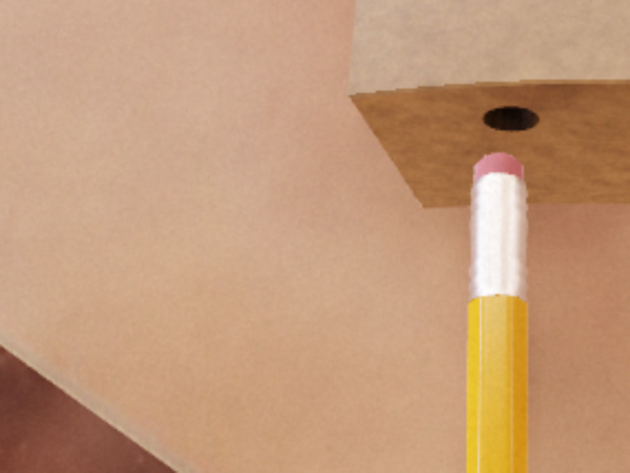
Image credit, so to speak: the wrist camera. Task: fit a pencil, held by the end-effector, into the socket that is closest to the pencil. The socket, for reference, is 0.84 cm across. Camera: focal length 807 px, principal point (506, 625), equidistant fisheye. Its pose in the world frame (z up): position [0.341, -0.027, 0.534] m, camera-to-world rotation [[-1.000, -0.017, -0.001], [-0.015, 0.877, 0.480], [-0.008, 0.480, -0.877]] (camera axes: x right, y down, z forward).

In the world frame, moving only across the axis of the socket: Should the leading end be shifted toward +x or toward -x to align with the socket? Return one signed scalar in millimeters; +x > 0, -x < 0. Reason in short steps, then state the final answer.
Move to the right ≈ 1.5 mm, along [-1.00, 0.00, -0.01]
Move away from the viewer ≈ 5.4 mm, along [0.01, 0.35, -0.94]
x: 1.5 × -1.0 + 5.4 × 0.01 = -1.4 mm
Final answer: -1.4
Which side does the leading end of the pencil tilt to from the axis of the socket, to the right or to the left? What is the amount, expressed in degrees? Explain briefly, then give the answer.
Leading end at (499, 161)
30 mm back along its center line: (497, 361)
If it were straight, that would be at (495, 365)
The difference has a component of 2.4 px to the right
At about 7.65 px/mm, that's 2.4 / 7.65 = 0.3 mm
Its tail end leans asin(0.3 / 30) = 1° that way, so its leading end points to the left
Final answer: 1 deg left
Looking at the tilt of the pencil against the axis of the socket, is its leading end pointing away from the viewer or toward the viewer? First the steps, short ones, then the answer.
If it were straight, the pencil would be seen about 65° from end-on
It's seen about 60° from end-on
Its tail end leans 65 - 60 = 5° toward the viewer, so its leading end points away from the viewer
Final answer: Away
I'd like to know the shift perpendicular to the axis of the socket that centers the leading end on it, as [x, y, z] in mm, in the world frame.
[-1.5, 1.9, -5.1]
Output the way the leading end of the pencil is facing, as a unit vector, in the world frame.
[0.01, -0.90, -0.43]
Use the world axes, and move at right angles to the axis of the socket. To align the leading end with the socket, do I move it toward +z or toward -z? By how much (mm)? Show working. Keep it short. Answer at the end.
Move to the right ≈ 1.5 mm, along [-1.00, 0.00, -0.01]
Move away from the viewer ≈ 5.4 mm, along [0.01, 0.35, -0.94]
z: 1.5 × -0.01 + 5.4 × -0.94 = -5.1 mm
Final answer: 5.1 mm -z
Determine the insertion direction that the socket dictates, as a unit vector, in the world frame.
[0.00, -0.94, -0.35]
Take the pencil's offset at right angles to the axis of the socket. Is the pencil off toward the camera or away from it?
toward
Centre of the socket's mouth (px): (511, 119)
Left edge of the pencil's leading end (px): (474, 161)
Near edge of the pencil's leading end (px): (499, 149)
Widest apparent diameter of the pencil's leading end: 49 px
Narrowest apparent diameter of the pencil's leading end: 23 px
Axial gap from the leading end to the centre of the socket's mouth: 9.8 mm
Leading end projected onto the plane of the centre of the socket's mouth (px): (500, 102)
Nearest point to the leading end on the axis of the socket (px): (509, 176)
